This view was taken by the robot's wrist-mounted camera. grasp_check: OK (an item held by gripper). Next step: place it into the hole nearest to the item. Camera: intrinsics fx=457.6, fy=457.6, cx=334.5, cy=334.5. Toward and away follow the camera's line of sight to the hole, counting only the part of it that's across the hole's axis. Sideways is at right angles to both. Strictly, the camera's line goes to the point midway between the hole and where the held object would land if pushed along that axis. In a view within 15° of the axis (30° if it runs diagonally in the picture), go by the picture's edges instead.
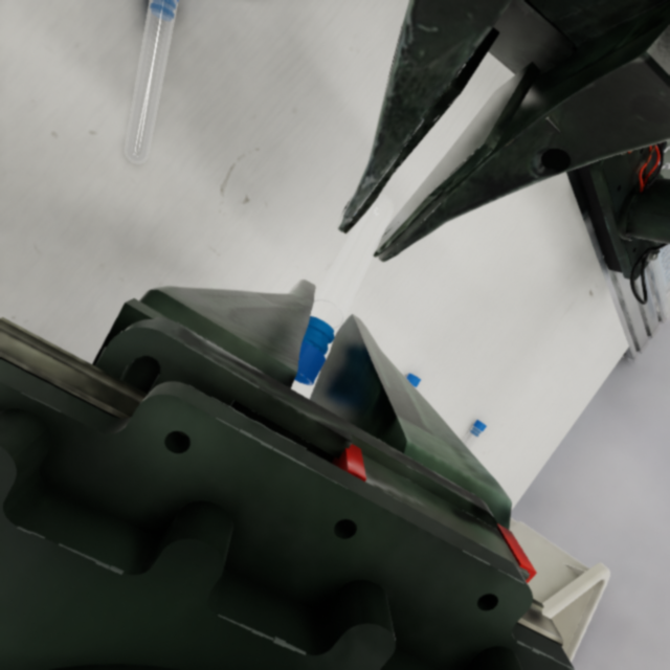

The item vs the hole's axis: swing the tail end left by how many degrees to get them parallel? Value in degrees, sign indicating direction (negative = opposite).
-2

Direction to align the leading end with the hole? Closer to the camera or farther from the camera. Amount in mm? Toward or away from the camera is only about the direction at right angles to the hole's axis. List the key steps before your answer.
Leading end at [320, 324], hole at [325, 314]
Gap along the axis ≈ 12.1 mm
Pushed straight in, it lands at [333, 299]
Its miss has a component of 17.3 px closer to the camera
Scale that way ≈ 2.25 px/mm
Offset = 17.3 / 2.25 = 7.7 mm
So: Farther, 7.7 mm

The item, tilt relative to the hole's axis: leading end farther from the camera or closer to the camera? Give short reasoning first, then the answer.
If it were straight, the item would be seen about 47° from end-on
It's seen about 72° from end-on
Its tail end leans 72 - 47 = 25° farther from the camera, so its leading end points closer to the camera
So: Closer

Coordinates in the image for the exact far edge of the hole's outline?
[319, 325]

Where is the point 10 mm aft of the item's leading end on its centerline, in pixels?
[303, 354]

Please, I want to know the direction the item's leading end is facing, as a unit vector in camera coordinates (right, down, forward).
[0.45, -0.84, 0.31]

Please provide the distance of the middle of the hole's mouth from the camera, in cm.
14.7 cm

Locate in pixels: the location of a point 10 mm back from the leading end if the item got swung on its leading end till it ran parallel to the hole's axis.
[307, 348]
